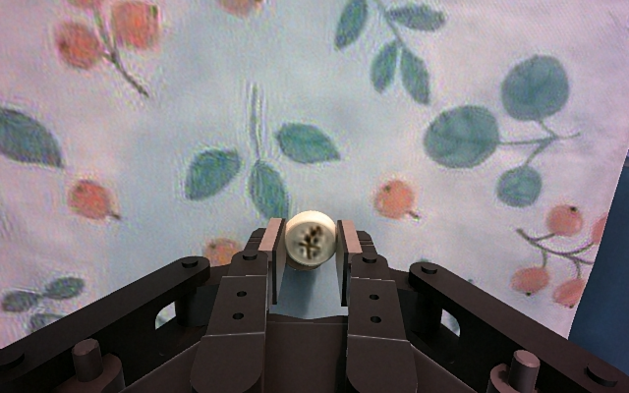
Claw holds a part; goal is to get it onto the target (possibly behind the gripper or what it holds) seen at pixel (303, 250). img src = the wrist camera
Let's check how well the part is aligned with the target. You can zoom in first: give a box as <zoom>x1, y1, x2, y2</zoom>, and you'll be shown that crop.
<zoom>250, 180, 400, 330</zoom>
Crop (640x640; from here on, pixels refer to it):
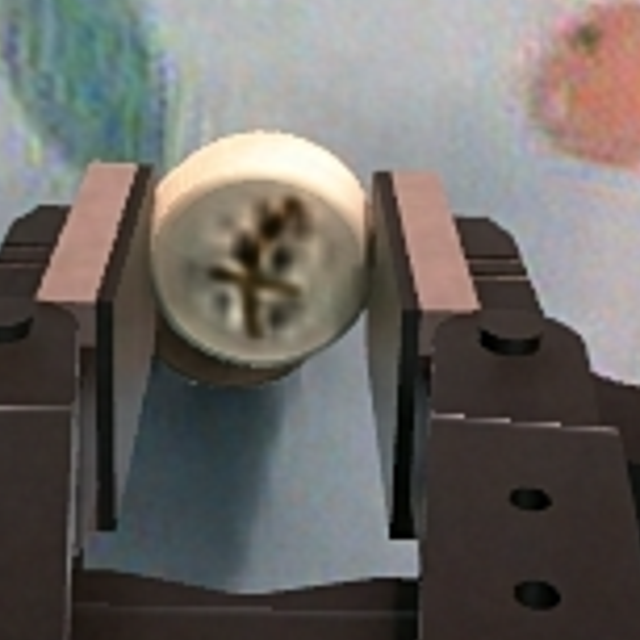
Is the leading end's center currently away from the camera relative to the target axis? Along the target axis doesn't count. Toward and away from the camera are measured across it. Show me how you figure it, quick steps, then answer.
Leading end at (263, 227), target at (230, 299)
Gap along the axis ≈ 3.2 mm
Pushed straight on, it lands at (264, 216)
Its miss has a component of 86.4 px toward the camera
Scale that way ≈ 8.18 px/mm
Offset = 86.4 / 8.18 = 10.6 mm
Answer: No
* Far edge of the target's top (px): (219, 393)
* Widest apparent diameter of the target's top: 208 px
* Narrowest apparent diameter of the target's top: 189 px
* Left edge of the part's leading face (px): (155, 215)
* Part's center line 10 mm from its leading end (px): (260, 272)
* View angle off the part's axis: 27°
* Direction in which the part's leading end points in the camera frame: [0.02, -0.36, 0.93]
